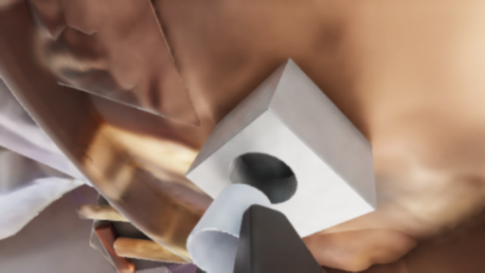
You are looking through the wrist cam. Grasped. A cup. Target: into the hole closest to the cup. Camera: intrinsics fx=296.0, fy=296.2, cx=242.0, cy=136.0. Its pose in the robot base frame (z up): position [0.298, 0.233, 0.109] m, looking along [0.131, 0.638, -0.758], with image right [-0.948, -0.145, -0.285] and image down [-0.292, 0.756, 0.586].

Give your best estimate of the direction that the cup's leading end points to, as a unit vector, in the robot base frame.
[-0.01, 0.09, -1.00]
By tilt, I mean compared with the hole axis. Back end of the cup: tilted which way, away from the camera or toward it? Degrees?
Toward the camera, 5.0°
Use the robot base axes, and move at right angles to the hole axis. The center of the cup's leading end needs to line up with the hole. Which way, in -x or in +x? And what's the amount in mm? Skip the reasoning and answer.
3 mm -x
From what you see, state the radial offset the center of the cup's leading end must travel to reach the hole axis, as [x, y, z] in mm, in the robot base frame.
[-2.7, -8.0, 0.0]
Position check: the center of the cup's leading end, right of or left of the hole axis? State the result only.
Left
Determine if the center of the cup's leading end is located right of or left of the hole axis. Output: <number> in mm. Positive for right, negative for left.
-2
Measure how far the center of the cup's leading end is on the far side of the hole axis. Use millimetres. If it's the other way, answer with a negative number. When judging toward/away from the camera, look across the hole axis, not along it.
+8
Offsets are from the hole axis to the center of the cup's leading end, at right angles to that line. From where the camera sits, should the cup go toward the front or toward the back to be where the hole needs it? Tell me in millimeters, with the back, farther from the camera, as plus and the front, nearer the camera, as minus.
-8 mm
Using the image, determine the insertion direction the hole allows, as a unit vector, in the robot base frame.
[0.00, 0.00, -1.00]
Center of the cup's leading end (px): [245, 205]
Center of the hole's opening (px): [261, 179]
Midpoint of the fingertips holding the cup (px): [241, 233]
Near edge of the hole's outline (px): [271, 154]
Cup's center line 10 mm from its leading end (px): [235, 229]
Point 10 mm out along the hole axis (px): [253, 204]
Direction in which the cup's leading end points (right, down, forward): [0.29, -0.51, 0.81]
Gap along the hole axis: 5 mm
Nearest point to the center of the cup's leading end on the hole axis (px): [257, 192]
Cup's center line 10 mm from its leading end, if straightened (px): [235, 231]
